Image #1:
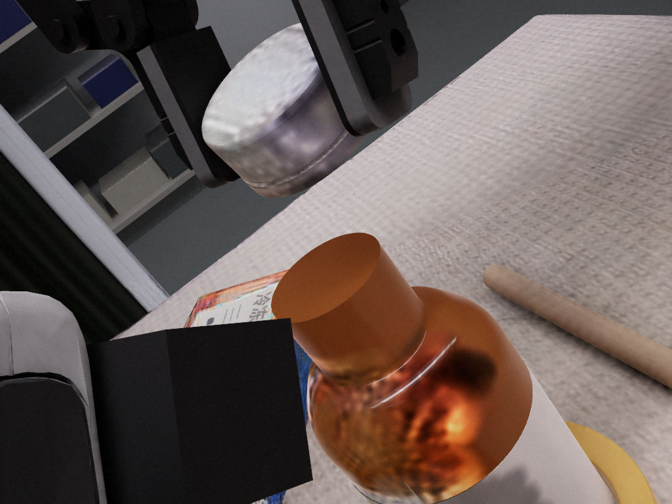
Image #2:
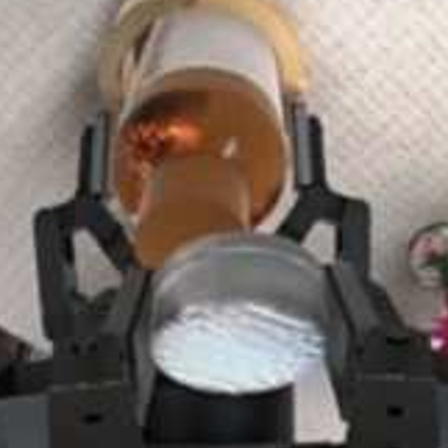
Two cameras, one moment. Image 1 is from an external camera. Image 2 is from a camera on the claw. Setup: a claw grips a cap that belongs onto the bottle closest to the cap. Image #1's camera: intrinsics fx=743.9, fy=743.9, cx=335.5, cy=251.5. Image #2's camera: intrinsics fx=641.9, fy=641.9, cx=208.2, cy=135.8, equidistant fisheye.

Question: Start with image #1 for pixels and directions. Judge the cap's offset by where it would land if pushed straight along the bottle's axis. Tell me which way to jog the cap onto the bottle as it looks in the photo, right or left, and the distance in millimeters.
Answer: Left, 18.5 millimeters
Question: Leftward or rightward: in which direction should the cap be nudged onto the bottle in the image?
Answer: Leftward
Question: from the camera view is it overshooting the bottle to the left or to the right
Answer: to the right
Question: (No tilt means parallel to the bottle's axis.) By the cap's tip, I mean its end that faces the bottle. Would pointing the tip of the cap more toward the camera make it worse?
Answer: No
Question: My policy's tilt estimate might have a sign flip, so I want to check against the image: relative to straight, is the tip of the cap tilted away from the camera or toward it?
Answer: The tip is tilted away from the camera.
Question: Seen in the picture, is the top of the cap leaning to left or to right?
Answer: left
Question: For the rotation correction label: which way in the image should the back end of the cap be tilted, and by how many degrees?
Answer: Right, 8°
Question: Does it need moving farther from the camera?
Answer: No.
